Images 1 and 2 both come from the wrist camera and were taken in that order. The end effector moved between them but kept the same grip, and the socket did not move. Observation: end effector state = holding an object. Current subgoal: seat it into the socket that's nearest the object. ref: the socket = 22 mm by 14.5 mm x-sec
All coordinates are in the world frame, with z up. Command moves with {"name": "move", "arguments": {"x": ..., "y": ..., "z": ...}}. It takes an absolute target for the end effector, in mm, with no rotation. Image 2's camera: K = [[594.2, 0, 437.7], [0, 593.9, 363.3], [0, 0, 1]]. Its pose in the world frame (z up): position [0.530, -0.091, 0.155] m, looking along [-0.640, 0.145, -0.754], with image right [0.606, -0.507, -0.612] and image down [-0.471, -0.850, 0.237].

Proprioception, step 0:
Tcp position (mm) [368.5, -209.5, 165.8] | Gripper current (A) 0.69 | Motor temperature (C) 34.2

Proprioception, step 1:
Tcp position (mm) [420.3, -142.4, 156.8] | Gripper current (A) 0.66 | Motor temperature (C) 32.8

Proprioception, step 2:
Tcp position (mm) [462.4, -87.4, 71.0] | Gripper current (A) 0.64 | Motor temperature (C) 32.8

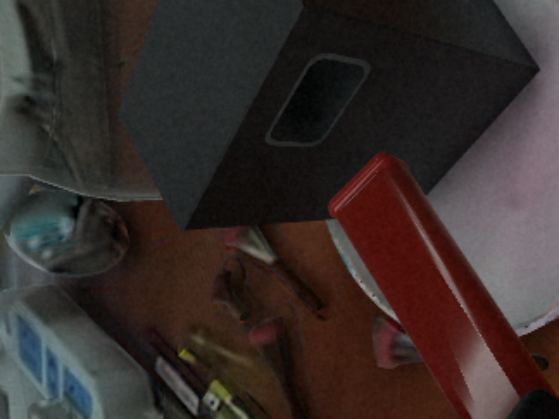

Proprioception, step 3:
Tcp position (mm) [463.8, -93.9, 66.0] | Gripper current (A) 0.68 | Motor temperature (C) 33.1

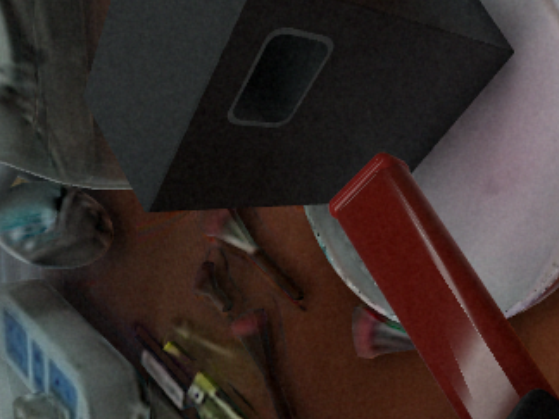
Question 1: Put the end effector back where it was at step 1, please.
{"name": "move", "arguments": {"x": 420.3, "y": -142.4, "z": 156.8}}
